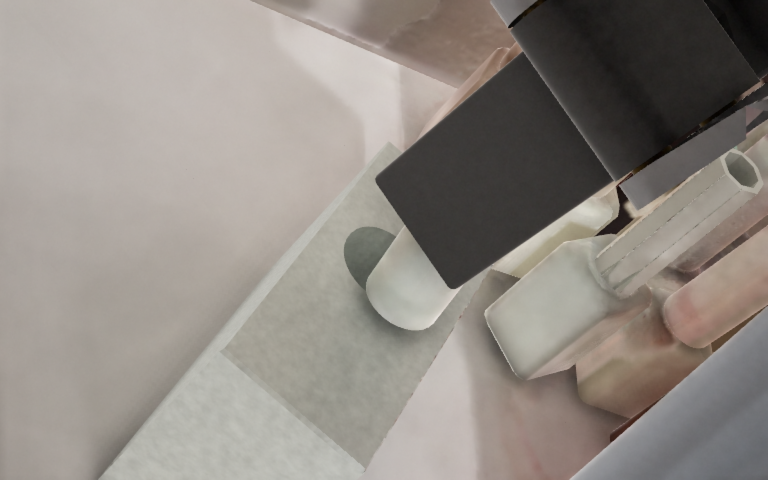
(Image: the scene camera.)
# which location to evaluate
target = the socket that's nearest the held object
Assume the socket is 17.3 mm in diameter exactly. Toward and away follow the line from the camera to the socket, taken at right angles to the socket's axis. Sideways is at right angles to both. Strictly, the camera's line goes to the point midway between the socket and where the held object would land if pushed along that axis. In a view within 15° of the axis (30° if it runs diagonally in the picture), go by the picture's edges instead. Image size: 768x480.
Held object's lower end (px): [398, 303]
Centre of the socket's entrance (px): [382, 264]
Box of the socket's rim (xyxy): [344, 226, 420, 303]
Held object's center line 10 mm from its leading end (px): [422, 271]
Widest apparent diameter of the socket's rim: 89 px
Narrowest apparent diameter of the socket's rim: 61 px
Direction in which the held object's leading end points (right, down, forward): [-0.44, 0.62, 0.65]
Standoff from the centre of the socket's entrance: 1.0 mm
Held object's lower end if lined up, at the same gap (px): [385, 261]
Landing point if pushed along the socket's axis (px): [395, 306]
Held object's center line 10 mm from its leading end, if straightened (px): [427, 276]

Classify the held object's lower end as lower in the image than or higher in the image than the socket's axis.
Lower

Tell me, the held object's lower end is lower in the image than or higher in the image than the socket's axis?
Lower

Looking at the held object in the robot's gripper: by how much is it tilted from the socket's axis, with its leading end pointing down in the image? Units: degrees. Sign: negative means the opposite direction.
7.6

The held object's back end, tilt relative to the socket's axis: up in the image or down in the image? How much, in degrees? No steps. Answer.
Up, 7.6 degrees

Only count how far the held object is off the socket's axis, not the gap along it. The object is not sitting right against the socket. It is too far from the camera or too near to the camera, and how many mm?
Too near to the camera, by 5.5 mm.
